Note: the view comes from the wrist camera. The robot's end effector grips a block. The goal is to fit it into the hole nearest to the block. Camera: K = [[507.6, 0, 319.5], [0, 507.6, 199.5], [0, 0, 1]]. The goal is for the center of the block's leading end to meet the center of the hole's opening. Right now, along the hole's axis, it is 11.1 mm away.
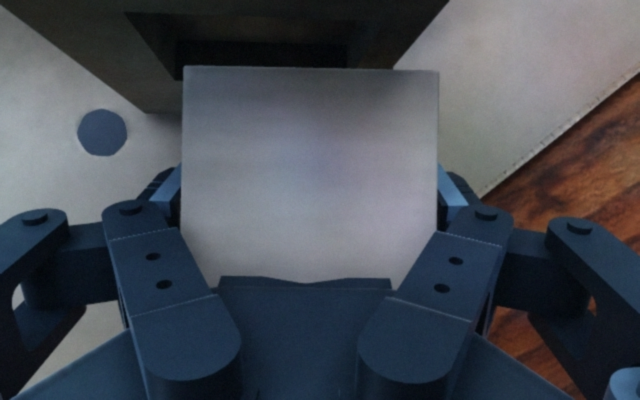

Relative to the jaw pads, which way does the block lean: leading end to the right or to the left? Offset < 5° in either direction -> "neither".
neither

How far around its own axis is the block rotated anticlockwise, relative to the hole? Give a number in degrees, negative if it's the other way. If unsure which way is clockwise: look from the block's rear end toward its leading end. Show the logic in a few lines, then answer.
Across its leading end, its midline runs from (210, 92) to (415, 96)
Matched to the hole, that would run from (209, 90) to (412, 98)
So it's rolled about 5° anticlockwise
Answer: +5

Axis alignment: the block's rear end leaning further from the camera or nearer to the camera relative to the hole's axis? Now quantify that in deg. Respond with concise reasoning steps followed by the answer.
If it were straight, the block would be seen about 77° from end-on
It's seen about 78° from end-on
Its rear end leans 78 - 77 = 1° further from the camera, so its leading end points nearer to the camera
Answer: 1° further

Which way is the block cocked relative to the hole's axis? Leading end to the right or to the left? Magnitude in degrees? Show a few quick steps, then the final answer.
Leading end at (312, 94)
50 mm back along its center line: (309, 268)
If it were straight, that would be at (312, 269)
The difference has a component of 2.8 px to the left
At about 3.49 px/mm, that's 2.8 / 3.49 = 0.8 mm
Its rear end leans asin(0.8 / 50) = 1° that way, so its leading end points to the right
Answer: 1° right

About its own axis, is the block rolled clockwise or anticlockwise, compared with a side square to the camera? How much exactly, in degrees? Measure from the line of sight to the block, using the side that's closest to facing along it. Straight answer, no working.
1° anticlockwise
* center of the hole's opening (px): (259, 56)
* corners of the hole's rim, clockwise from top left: (122, 11), (384, 21), (346, 84), (174, 80)
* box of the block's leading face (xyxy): [182, 64, 440, 114]
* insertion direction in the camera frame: [0.00, -1.00, 0.02]
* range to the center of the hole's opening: 15.3 cm
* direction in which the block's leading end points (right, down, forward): [0.02, -1.00, 0.00]
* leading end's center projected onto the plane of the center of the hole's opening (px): (313, 56)
